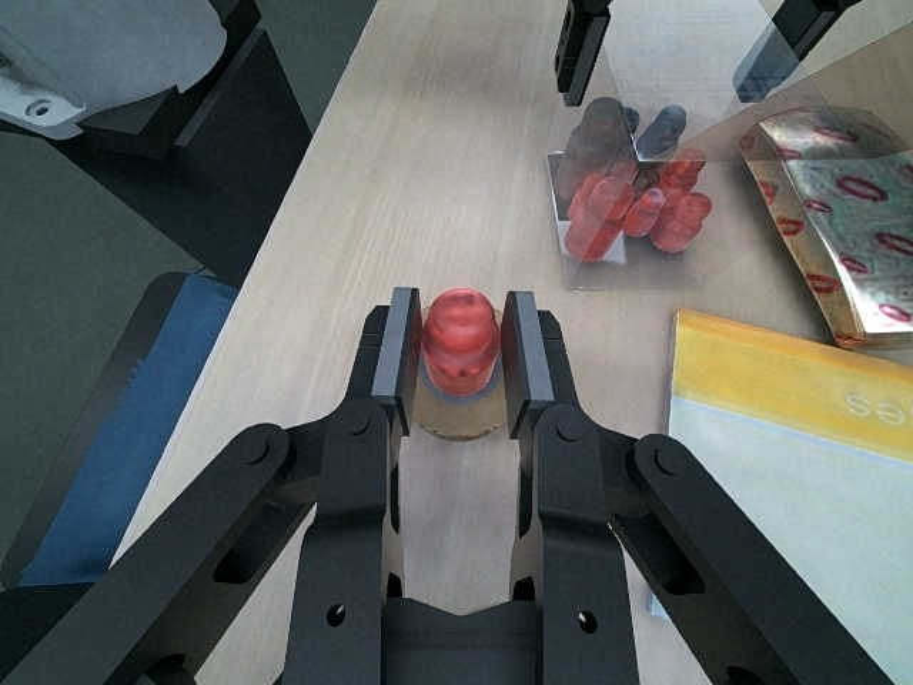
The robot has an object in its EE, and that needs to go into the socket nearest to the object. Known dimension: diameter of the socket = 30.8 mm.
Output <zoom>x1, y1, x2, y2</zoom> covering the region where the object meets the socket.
<zoom>380, 300, 530, 450</zoom>
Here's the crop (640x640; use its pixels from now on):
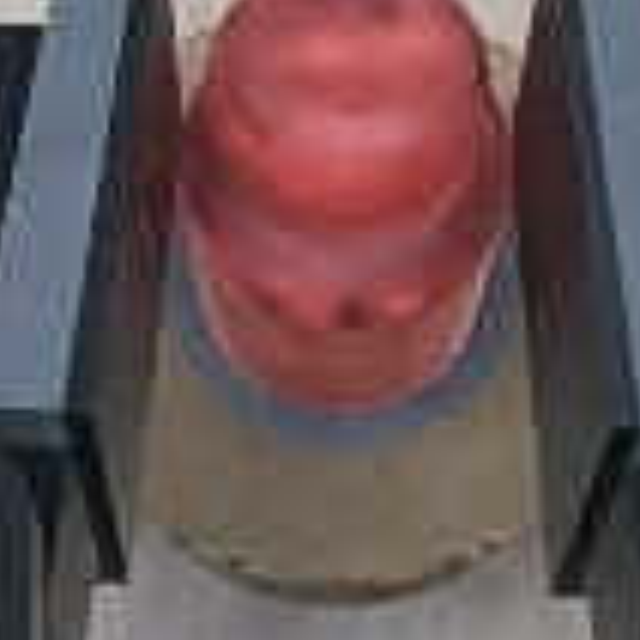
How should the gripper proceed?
Shift the object 1.7 mm to the far side. Then push it straight in.
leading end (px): x=340, y=277
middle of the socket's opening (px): x=341, y=268
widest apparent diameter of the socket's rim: 290 px
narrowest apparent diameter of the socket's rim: 279 px
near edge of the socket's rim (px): x=338, y=414
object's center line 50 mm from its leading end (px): x=348, y=70
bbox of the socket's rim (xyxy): [196, 133, 486, 414]
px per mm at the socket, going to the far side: 9.1
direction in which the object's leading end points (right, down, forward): [0.00, 0.35, 0.94]
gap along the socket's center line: 2.6 mm
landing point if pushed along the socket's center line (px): x=339, y=284
